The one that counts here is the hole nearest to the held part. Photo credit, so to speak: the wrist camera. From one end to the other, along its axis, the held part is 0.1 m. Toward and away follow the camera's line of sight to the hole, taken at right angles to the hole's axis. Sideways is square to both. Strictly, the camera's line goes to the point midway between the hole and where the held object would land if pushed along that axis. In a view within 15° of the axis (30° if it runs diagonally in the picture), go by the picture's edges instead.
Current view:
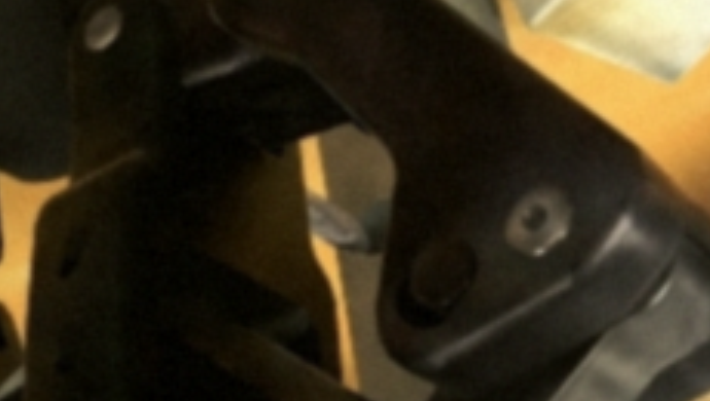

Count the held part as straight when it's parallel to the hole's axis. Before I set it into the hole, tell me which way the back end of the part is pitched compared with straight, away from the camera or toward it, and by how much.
Away from the camera by 3.3°
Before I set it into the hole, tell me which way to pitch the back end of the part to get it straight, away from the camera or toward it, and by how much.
Toward the camera by 3.3°
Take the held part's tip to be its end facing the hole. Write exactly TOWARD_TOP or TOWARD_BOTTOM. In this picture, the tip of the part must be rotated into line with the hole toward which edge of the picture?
TOWARD_TOP
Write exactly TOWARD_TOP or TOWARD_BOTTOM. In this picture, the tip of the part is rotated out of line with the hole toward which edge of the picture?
TOWARD_BOTTOM
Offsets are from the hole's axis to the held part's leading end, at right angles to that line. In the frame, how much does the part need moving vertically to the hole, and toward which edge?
3.8 mm, toward the top edge
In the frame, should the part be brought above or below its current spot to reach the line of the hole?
Above
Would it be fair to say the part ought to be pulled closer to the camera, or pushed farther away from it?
pushed
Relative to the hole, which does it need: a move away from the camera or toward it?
away
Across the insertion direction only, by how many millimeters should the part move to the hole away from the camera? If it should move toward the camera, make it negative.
+2.6 mm
